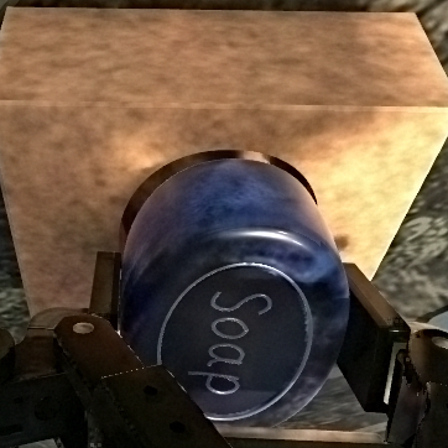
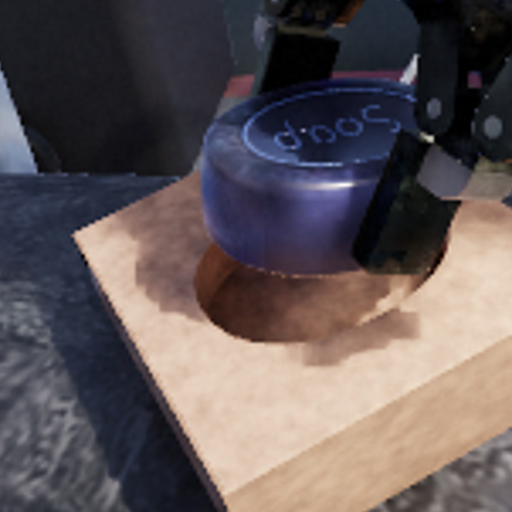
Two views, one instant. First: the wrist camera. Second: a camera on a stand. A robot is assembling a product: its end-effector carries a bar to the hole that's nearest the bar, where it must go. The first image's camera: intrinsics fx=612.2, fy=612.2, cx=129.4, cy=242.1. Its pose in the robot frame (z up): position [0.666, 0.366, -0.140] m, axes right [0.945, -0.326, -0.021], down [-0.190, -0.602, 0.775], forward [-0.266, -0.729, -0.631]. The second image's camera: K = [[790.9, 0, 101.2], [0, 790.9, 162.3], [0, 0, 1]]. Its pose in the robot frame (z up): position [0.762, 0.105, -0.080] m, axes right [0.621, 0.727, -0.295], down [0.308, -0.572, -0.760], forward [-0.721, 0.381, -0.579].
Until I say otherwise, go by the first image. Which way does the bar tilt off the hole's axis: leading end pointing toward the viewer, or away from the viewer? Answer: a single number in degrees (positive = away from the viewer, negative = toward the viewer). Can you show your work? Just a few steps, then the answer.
If it were straight, the bar would be seen about 54° from end-on
It's seen about 40° from end-on
Its back end leans 54 - 40 = 14° toward the viewer, so its leading end points away from the viewer
Answer: 14
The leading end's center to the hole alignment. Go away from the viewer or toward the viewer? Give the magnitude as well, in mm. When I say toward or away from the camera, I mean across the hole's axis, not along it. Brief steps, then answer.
The first image: leading end at (219, 272), hole at (214, 246)
The second image: leading end at (327, 211), hole at (317, 253)
Let g be the gap along the axis, d the offset away from the first image's camera, and s the offset to the right in the first image
s ≈ 0.7 mm
In the first image it looks 7.2 mm out along the axis: 0.78 g + 0.62 d = 7.2
In the second image it looks 11.3 mm out along the axis: 0.7 g - 0.41 d - 0.59 s = 11.3
Solving: g = 13.6 mm, d = -5.4 mm
Answer: 5.4 mm away
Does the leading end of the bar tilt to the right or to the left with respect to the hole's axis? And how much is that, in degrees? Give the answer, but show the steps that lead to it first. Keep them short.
Leading end at (219, 272)
20 mm back along its center line: (228, 323)
If it were straight, that would be at (225, 335)
The difference has a component of 4.6 px to the right
At about 4.0 px/mm, that's 4.6 / 4.0 = 1.2 mm
Its back end leans asin(1.2 / 20) = 3° that way, so its leading end points to the left
Answer: 3° left
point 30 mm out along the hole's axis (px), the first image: (222, 334)
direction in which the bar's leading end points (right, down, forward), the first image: [0.00, -0.60, 0.80]
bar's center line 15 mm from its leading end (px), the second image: (332, 168)
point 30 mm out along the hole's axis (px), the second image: (303, 177)
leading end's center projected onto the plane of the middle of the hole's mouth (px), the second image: (333, 244)
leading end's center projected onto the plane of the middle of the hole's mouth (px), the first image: (216, 234)
